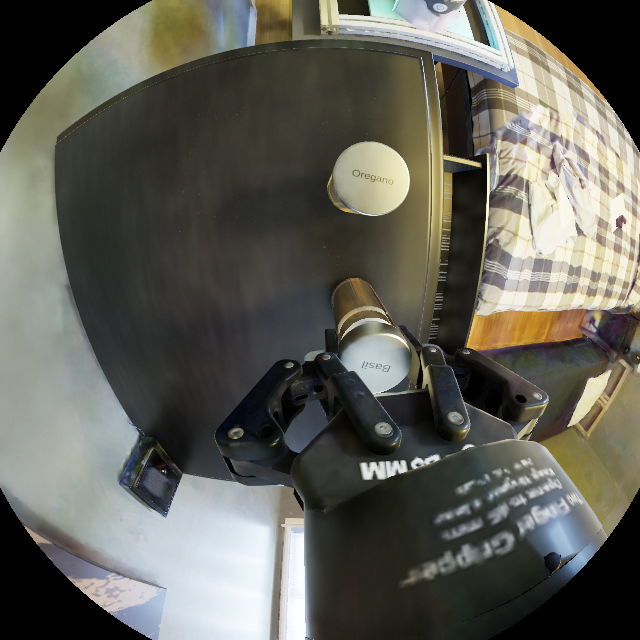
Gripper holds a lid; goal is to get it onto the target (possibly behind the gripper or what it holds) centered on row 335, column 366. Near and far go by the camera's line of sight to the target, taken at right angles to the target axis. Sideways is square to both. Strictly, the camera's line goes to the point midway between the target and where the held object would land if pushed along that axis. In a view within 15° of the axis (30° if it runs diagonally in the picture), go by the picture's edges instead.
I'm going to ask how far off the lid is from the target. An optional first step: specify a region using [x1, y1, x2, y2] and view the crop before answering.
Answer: [290, 250, 410, 370]
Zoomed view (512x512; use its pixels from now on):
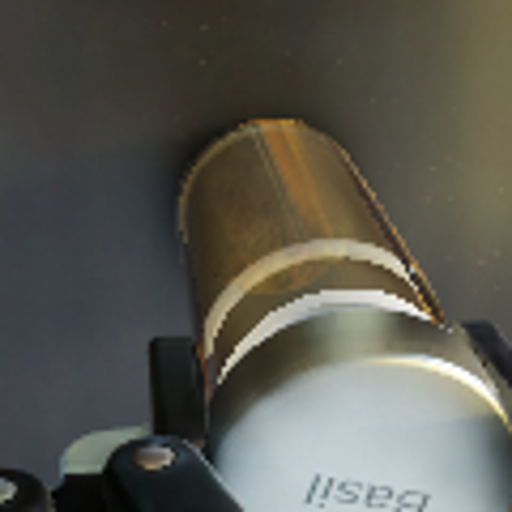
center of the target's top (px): (325, 363)
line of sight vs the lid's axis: 37°
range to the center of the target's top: 18.1 cm
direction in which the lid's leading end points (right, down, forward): [-0.01, -0.45, 0.89]
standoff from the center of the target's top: 28.9 mm
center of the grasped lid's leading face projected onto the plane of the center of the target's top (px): (315, 345)

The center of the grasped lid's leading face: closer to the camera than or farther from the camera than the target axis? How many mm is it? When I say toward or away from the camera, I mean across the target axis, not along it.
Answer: closer, 4.0 mm

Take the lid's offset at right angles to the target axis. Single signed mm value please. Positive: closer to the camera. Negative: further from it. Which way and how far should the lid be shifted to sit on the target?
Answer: -4.0
